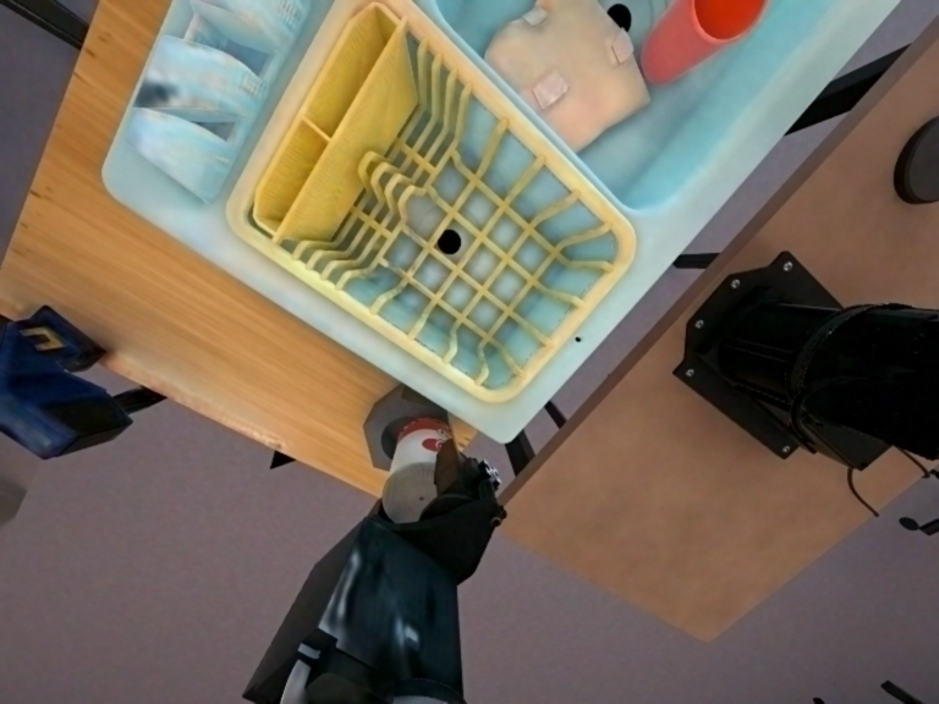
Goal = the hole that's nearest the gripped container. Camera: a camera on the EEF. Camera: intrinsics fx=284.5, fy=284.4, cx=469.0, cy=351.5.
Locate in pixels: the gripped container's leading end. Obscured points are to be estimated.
[426, 445]
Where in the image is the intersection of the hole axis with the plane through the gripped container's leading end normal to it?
[407, 453]
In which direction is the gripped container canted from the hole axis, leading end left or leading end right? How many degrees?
0 degrees
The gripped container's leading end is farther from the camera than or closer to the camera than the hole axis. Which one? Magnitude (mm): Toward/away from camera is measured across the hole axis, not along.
9.3 mm closer
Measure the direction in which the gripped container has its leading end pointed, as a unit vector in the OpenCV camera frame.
[-0.10, -0.22, 0.97]
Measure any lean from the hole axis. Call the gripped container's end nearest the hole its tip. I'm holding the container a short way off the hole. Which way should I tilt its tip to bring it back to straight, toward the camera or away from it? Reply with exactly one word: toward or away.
toward
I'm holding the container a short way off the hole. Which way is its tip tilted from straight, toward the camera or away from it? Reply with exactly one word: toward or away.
away
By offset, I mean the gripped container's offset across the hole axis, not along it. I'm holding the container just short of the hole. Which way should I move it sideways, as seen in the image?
Left.
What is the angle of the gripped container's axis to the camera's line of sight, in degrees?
31
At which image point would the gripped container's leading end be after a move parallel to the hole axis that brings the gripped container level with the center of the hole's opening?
[427, 433]
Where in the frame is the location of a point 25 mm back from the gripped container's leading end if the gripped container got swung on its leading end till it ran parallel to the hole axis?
[424, 466]
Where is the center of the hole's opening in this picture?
[409, 441]
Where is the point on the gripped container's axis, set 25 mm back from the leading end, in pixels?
[424, 464]
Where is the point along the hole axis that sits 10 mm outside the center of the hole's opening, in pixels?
[408, 448]
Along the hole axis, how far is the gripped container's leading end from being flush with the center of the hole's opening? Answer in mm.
16.0 mm
